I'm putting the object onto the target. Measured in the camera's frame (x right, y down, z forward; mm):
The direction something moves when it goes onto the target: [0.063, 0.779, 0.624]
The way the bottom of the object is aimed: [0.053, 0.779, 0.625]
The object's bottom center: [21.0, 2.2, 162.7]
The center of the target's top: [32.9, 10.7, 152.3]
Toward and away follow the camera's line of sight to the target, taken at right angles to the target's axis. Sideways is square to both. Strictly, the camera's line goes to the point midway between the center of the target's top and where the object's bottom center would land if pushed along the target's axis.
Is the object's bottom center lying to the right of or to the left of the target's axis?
Left

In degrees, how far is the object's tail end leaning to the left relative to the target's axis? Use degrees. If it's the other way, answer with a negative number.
-1

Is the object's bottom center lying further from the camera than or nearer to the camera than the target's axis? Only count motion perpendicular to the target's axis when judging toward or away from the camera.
Further
